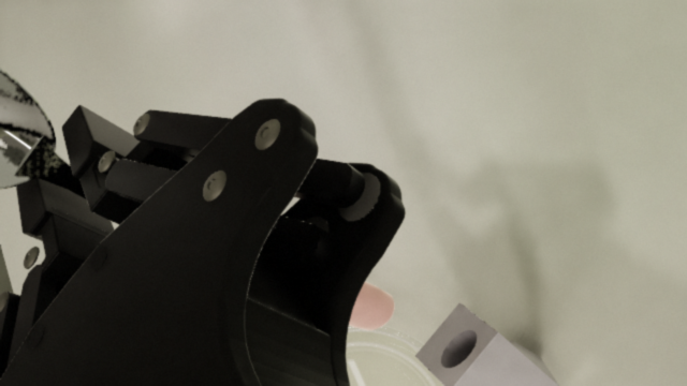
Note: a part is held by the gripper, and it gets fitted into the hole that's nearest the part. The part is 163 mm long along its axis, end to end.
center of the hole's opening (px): (458, 349)
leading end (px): (385, 315)
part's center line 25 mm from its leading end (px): (342, 296)
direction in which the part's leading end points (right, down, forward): [0.57, 0.36, 0.74]
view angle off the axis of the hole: 47.7 deg
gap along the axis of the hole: 35.4 mm
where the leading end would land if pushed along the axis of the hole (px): (449, 366)
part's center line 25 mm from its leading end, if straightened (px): (334, 274)

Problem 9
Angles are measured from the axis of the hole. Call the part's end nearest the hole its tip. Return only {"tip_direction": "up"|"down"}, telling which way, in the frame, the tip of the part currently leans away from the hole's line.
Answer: {"tip_direction": "up"}

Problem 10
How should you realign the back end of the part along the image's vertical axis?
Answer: Tilt it up

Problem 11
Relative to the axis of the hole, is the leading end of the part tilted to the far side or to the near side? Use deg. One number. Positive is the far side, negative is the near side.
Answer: +20.3

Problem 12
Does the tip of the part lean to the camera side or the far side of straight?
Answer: It leans to the far side, by 20.3°.
